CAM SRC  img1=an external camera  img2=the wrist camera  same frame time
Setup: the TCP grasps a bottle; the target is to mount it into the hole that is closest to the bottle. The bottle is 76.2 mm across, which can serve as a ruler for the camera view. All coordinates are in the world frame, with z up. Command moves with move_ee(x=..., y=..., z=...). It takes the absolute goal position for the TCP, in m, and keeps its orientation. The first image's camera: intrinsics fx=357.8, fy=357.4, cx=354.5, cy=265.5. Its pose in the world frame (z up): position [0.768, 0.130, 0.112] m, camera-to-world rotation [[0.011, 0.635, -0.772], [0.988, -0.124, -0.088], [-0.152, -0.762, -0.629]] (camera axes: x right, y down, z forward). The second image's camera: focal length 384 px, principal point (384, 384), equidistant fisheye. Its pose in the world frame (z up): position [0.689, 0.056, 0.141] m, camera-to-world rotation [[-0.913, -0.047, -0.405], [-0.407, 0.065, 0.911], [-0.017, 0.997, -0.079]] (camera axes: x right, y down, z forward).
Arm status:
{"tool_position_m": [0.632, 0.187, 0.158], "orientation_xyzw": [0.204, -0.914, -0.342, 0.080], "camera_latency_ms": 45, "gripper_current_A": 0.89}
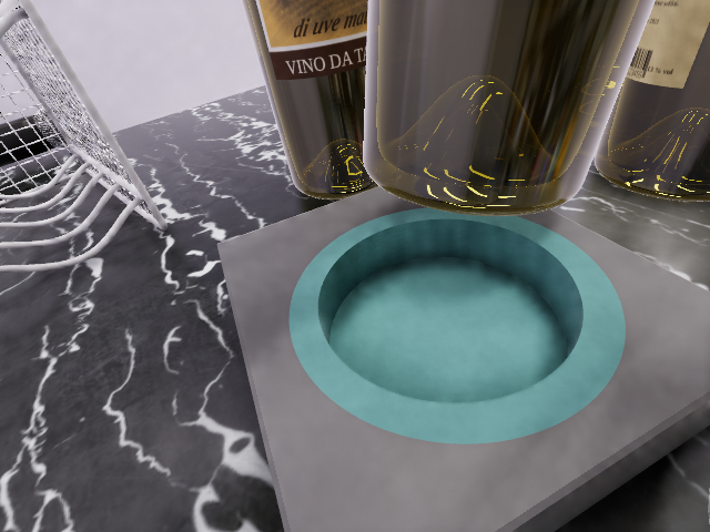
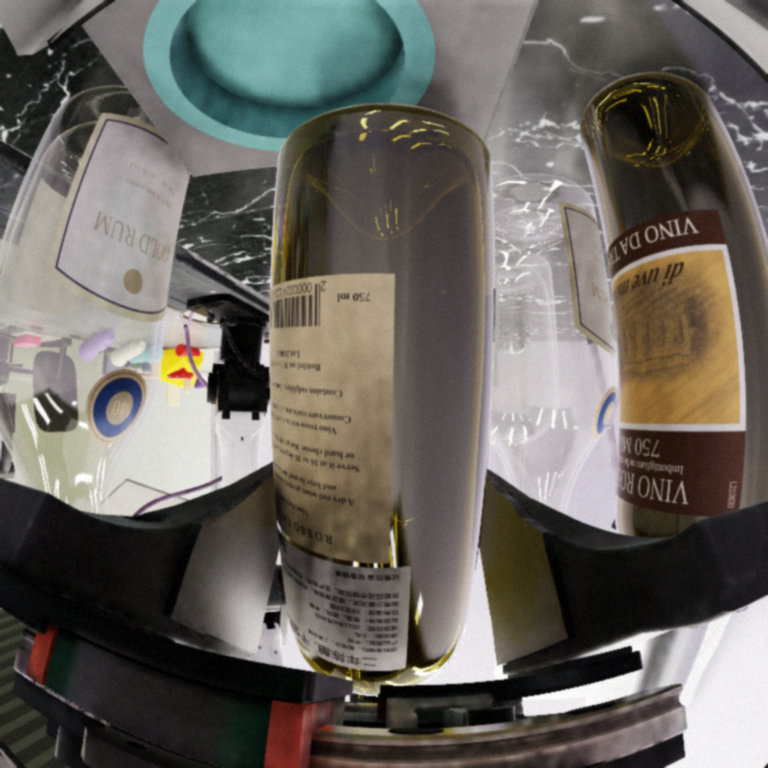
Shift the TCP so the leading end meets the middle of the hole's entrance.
move_ee(x=0.675, y=0.170, z=0.143)

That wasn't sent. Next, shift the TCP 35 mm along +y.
move_ee(x=0.632, y=0.222, z=0.158)
